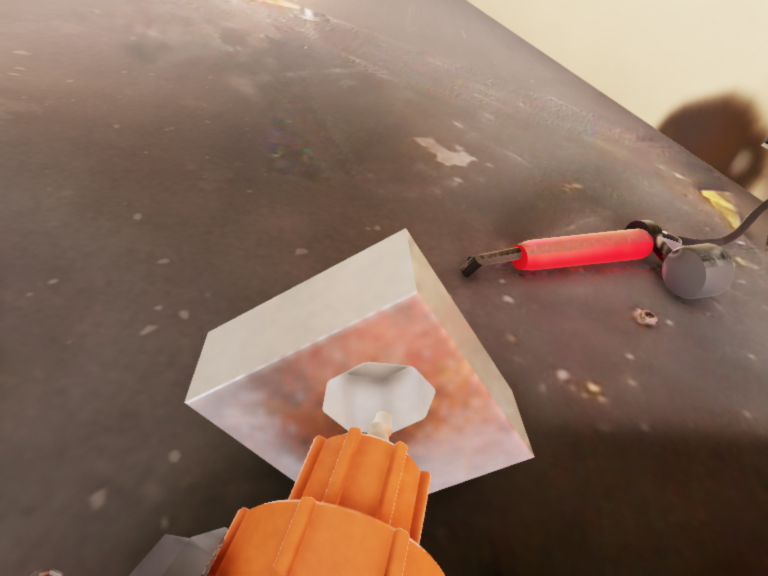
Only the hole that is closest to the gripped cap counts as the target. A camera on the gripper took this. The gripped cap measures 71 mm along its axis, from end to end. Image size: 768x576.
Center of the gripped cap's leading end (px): (384, 416)
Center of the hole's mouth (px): (378, 400)
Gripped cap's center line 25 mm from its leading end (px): (366, 477)
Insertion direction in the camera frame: [-0.06, -0.62, 0.78]
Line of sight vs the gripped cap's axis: 52 deg
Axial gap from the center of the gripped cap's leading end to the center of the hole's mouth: 7 mm
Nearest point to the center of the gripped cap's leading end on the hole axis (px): (379, 417)
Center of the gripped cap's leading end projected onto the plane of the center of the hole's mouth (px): (383, 400)
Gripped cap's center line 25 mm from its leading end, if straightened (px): (388, 481)

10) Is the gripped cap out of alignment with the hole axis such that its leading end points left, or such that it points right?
Right

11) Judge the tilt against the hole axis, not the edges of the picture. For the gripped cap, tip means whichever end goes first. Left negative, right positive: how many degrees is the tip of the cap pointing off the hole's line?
17°

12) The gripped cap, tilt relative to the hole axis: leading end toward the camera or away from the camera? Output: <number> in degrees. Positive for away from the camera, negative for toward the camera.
3

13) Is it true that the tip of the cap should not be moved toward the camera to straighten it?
No

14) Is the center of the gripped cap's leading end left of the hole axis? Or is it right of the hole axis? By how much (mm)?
2 mm right

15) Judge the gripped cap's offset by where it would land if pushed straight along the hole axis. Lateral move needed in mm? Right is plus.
-2 mm
